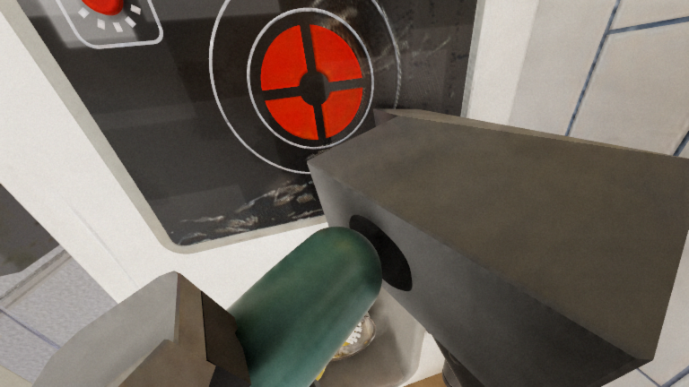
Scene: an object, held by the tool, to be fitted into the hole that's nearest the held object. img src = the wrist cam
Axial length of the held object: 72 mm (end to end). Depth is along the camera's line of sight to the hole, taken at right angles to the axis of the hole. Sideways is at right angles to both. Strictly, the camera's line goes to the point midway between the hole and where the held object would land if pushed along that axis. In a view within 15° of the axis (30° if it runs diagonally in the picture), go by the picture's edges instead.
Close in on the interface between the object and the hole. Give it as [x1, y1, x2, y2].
[190, 97, 480, 387]
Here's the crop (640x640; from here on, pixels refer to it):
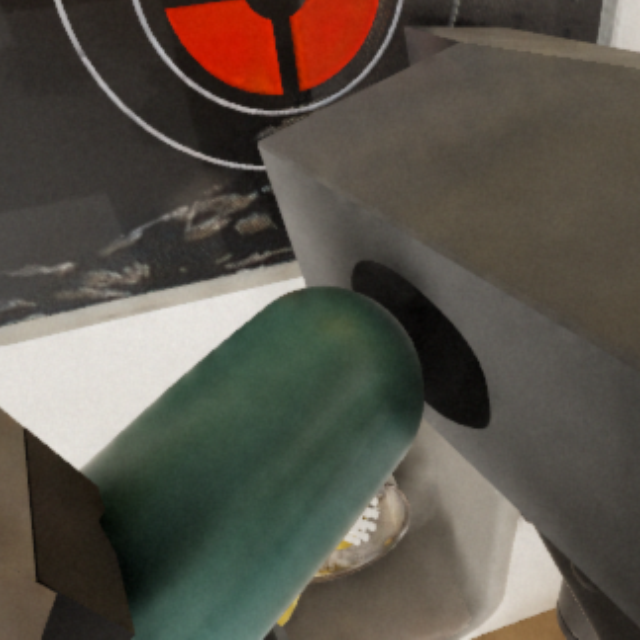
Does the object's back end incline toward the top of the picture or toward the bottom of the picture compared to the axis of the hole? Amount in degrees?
down, 8 degrees
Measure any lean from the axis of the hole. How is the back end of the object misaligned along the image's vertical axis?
Tilted down
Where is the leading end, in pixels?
[388, 319]
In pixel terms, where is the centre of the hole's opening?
[414, 346]
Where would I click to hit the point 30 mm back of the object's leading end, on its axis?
[196, 519]
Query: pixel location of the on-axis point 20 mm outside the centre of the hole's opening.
[286, 451]
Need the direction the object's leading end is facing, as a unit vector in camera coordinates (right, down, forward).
[0.69, -0.59, 0.41]
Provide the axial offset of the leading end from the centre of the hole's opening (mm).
1.1 mm
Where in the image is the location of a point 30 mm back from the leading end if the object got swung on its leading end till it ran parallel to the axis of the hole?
[172, 484]
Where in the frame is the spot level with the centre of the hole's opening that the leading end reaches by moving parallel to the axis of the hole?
[394, 314]
